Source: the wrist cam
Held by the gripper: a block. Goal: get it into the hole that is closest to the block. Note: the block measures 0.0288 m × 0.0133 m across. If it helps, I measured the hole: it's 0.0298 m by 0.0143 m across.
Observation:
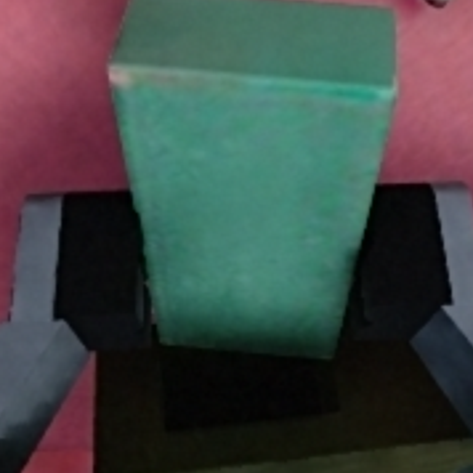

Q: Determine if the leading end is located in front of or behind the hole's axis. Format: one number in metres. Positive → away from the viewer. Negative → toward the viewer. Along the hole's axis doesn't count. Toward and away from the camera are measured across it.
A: +0.0084
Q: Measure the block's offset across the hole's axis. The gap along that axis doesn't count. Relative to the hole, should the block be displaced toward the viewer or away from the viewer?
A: Toward the viewer
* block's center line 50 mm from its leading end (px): (255, 114)
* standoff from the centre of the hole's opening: 0.0066 m
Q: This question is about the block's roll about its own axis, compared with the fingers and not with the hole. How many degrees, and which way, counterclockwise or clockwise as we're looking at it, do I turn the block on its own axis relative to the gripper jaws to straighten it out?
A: 8 degrees counterclockwise
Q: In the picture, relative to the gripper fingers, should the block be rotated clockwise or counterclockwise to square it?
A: It should be rotated counterclockwise.
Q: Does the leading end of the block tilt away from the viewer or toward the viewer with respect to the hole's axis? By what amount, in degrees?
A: toward, 1°
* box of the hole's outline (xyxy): [157, 332, 340, 432]
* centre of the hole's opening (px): (247, 380)
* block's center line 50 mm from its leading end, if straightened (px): (265, 123)
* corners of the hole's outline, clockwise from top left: (157, 349), (325, 332), (340, 412), (160, 432)
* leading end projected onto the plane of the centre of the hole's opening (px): (248, 334)
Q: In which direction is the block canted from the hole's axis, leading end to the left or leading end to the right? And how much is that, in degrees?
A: right, 1°
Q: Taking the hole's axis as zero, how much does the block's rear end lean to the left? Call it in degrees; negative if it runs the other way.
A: +1
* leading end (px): (250, 317)
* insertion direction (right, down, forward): [-0.06, 0.60, 0.80]
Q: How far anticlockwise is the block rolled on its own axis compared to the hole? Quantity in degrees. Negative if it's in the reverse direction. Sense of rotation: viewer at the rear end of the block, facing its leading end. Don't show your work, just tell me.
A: -12
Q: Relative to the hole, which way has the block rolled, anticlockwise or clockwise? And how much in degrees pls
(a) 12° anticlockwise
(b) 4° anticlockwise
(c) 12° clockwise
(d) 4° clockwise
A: c
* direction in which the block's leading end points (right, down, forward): [-0.04, 0.62, 0.78]
